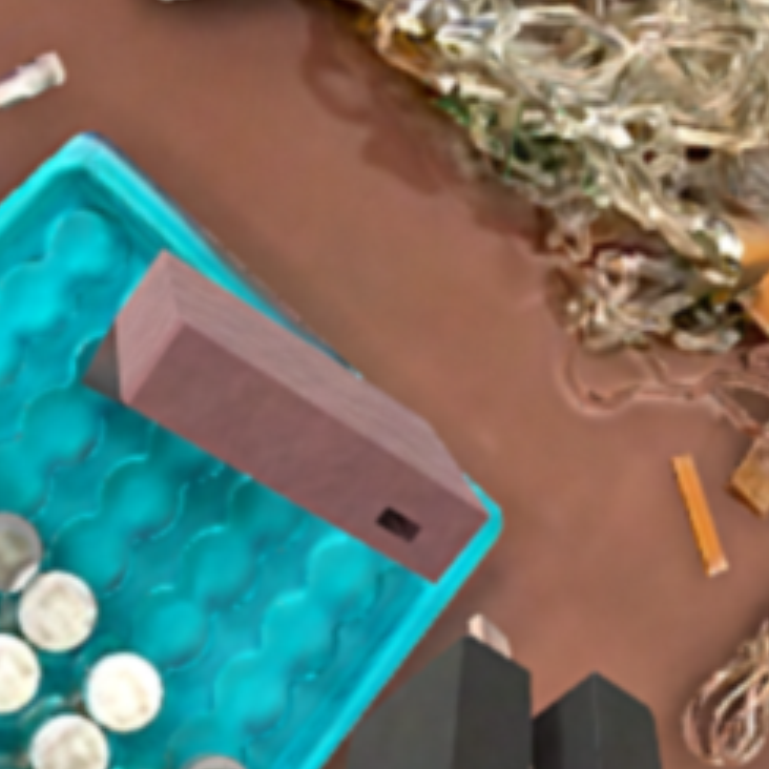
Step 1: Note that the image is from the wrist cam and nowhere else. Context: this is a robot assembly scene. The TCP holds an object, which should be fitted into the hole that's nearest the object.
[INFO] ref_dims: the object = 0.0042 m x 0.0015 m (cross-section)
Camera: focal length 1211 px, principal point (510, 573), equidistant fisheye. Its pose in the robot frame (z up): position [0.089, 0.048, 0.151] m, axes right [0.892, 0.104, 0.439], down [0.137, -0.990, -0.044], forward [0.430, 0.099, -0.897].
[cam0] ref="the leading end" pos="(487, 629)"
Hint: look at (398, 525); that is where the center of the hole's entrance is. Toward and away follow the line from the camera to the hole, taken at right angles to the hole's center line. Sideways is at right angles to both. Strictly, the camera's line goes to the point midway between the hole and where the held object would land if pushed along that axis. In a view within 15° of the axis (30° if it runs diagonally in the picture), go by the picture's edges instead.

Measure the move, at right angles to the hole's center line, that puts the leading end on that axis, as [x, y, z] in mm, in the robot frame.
[-3.9, 0.1, 0.1]

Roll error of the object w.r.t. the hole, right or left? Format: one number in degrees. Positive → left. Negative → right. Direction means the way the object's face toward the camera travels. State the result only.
-10

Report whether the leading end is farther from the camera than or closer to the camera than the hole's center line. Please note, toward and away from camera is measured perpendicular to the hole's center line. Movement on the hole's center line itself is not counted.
Farther

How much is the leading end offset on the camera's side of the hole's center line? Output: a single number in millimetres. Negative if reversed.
-2.7

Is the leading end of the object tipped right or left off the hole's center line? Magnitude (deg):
Can't tell exactly from this view: somewhere between 6 degrees left and 30 degrees right. I'd look again from closer, or from another side.

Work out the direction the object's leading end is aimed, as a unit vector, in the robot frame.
[0.18, 0.60, -0.78]

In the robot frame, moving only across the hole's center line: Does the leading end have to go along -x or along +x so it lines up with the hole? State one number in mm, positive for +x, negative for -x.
-3.9

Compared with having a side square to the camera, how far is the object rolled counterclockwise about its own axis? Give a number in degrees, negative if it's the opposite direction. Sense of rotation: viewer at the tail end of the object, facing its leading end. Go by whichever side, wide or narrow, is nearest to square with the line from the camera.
31
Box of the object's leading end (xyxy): [467, 611, 507, 647]
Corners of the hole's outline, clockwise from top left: (387, 506), (422, 527), (410, 543), (374, 522)
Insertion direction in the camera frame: [-0.32, -0.49, 0.81]
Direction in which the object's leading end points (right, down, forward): [-0.12, -0.53, 0.84]
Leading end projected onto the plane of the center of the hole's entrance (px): (431, 531)
